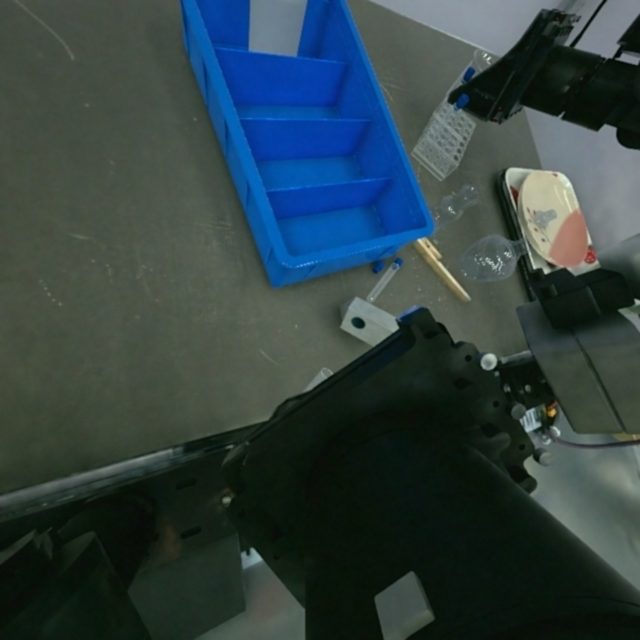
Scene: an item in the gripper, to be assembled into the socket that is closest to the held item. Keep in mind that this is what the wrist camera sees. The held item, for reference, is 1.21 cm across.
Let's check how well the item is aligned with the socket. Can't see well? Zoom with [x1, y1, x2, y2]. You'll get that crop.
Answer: [280, 300, 410, 430]
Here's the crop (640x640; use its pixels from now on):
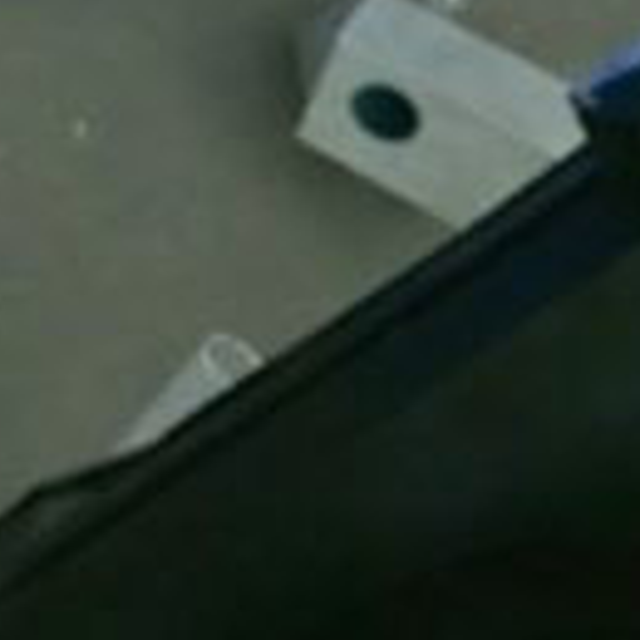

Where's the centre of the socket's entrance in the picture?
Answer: (385, 113)

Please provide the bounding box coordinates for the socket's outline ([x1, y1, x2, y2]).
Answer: [354, 86, 417, 140]

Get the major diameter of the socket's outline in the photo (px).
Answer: 67 px

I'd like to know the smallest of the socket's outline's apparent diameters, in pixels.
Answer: 48 px

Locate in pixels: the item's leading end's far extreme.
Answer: (222, 378)

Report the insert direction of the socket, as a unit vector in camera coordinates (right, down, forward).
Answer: [0.48, -0.58, 0.66]

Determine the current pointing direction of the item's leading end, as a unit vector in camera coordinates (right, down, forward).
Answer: [0.55, -0.47, 0.69]

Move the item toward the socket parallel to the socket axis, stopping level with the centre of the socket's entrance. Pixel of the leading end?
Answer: (387, 112)

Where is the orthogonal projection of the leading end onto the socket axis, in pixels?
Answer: (229, 362)

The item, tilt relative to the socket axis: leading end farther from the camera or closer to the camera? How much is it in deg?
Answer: Can't tell exactly from this view: somewhere between 0° and 29° farther. I'd look again from closer, or from another side.

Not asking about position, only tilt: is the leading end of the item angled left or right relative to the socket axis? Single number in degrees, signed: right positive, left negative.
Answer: 6
